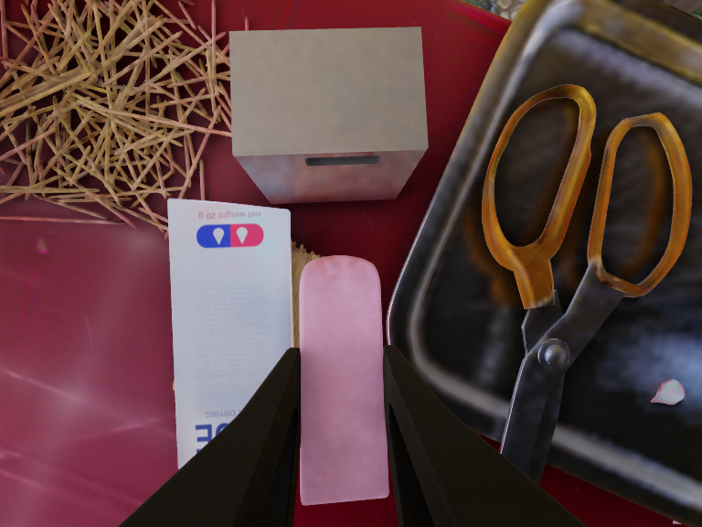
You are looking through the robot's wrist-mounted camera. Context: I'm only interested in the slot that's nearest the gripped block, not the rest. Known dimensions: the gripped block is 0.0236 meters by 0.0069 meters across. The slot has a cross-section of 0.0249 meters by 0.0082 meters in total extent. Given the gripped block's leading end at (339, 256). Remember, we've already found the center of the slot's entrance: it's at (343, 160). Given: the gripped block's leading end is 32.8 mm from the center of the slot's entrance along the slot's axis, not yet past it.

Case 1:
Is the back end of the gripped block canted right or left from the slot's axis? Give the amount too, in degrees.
1° left

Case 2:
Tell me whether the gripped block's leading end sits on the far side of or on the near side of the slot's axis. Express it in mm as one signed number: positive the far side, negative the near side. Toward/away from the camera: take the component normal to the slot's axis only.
-11.4

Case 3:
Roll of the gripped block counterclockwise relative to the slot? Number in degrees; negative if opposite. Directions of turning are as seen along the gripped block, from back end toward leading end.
-7

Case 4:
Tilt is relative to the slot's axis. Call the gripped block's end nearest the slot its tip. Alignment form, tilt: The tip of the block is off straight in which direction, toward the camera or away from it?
The tip is off straight by 6° away from the camera.

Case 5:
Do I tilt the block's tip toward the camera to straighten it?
Yes.

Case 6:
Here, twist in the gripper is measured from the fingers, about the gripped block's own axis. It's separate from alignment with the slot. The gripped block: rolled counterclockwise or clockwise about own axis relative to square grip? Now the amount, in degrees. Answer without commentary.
7° clockwise
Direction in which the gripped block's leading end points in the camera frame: [-0.03, -0.98, 0.18]
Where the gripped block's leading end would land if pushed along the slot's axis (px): (334, 149)
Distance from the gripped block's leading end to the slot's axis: 11.7 mm
